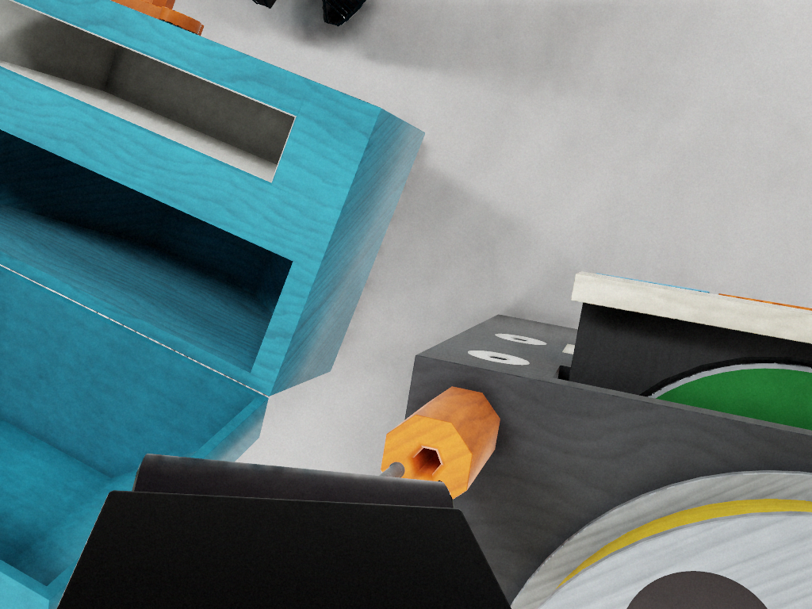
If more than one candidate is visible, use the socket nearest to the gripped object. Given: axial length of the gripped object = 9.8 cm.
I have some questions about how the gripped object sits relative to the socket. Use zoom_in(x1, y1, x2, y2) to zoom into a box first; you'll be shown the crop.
zoom_in(360, 390, 490, 520)
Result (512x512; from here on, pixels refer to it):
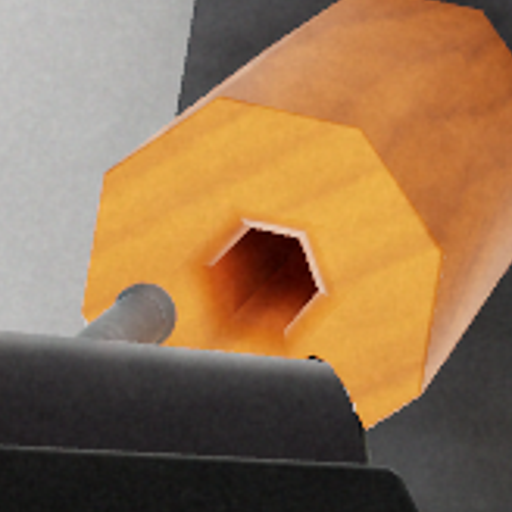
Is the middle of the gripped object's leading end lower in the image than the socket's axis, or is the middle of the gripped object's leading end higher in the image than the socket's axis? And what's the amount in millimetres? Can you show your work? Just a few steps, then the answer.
Leading end at [154, 307], socket at [258, 284]
Gap along the axis ≈ 23.4 mm
Pushed straight in, it lands at [254, 213]
Its miss has a component of 70.8 px toward the top of the picture
Scale that way ≈ 15.99 px/mm
Offset = 70.8 / 15.99 = 4.4 mm
=> higher, 4.4 mm
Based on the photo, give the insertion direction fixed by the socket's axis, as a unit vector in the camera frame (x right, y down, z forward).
[0.25, -0.06, 0.96]
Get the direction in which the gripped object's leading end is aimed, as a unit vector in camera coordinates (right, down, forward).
[0.31, -0.08, 0.95]
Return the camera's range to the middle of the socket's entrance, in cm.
21.1 cm
